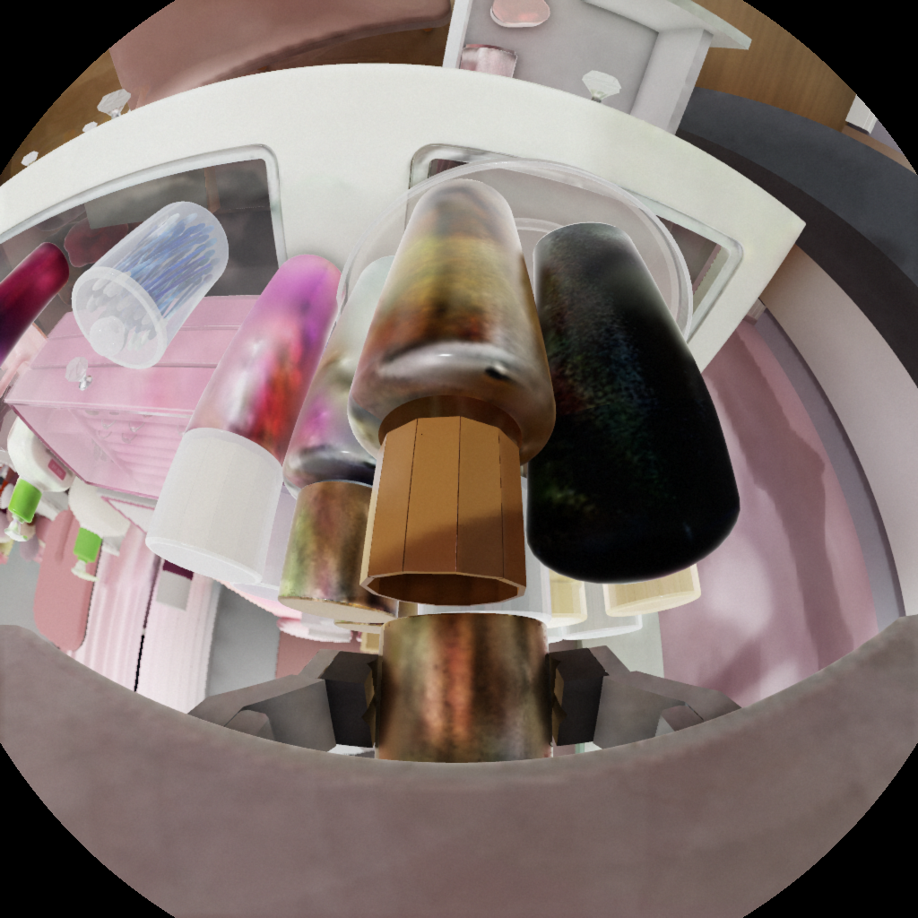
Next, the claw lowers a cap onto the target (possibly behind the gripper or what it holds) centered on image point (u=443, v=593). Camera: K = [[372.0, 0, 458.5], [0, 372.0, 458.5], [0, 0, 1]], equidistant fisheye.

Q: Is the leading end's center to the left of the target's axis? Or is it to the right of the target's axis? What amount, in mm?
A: Right, 4.6 mm
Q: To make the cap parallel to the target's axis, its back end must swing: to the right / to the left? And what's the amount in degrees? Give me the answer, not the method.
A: Left, 1 degree
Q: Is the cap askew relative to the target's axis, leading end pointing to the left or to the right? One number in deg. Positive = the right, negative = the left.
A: -1
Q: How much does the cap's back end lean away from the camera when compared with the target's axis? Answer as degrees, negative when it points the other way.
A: -6
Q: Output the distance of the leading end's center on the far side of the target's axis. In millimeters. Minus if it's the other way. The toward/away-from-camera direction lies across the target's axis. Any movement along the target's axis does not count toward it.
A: 16.2
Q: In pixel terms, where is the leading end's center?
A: [463, 632]
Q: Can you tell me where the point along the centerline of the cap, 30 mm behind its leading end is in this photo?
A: [464, 754]
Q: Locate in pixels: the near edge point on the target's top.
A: [441, 571]
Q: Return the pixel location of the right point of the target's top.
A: [526, 593]
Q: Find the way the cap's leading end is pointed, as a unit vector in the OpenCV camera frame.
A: [0.00, -0.78, 0.62]
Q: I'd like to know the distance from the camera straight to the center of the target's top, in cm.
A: 7.8 cm
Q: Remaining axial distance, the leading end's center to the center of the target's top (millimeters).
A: 6.6 mm
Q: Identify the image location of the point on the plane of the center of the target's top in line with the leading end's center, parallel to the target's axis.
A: [464, 606]
